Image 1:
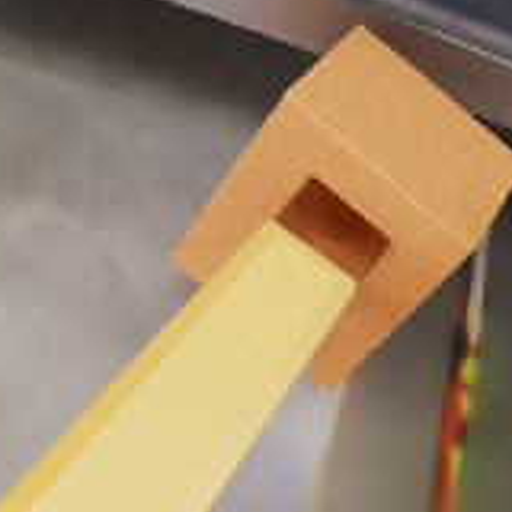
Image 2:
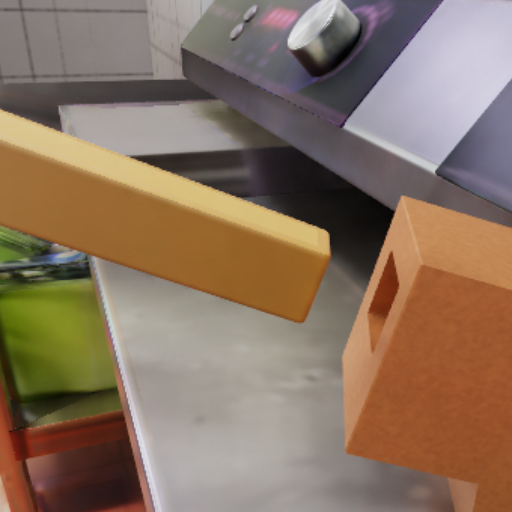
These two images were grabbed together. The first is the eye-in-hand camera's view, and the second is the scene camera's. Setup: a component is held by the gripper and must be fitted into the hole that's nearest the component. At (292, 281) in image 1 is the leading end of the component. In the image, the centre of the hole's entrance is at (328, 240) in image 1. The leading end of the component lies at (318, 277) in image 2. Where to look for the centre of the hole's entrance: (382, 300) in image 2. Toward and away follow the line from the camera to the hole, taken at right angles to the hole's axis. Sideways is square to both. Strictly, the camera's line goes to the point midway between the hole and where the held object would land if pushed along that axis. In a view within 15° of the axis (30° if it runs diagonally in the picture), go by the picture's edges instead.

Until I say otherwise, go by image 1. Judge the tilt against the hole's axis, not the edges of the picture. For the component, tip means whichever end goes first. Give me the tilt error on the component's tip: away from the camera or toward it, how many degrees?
Away from the camera, 4°
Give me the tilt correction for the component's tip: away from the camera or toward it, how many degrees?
Toward the camera, 4°
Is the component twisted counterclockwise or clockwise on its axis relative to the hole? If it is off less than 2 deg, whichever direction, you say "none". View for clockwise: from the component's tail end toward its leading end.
counterclockwise
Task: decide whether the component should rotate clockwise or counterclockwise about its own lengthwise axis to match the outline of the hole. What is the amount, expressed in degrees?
clockwise, 5 deg
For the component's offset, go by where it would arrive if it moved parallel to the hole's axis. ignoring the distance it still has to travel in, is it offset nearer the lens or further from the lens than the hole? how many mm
nearer the lens, 1.6 mm
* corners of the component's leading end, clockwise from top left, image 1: (269, 213), (361, 279), (313, 345), (226, 282)
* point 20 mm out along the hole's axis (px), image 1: (292, 285)
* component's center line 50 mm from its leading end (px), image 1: (190, 409)
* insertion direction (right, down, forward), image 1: [0.45, -0.56, 0.70]
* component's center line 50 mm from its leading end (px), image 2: (155, 220)
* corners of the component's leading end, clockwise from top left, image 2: (330, 231), (334, 256), (305, 326), (305, 295)
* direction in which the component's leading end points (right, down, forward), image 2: [0.93, 0.31, 0.19]
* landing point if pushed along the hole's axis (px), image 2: (383, 295)
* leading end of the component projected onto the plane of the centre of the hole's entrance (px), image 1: (330, 234)
